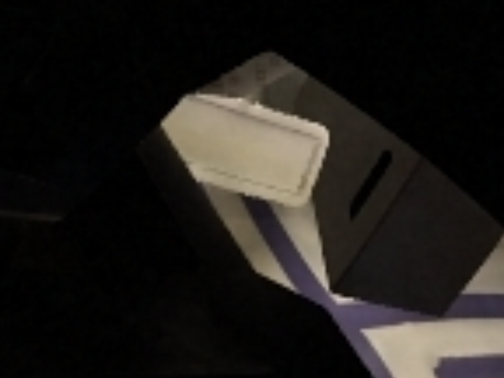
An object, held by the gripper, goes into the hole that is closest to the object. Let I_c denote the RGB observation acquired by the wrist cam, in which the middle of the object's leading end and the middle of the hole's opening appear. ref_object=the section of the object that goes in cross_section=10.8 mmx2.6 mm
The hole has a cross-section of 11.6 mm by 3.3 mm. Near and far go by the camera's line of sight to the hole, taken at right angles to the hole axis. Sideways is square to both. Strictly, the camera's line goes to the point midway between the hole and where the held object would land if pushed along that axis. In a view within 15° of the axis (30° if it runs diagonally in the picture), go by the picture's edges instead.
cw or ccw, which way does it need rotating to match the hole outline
cw
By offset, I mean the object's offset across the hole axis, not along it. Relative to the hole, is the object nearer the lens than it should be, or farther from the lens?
Nearer
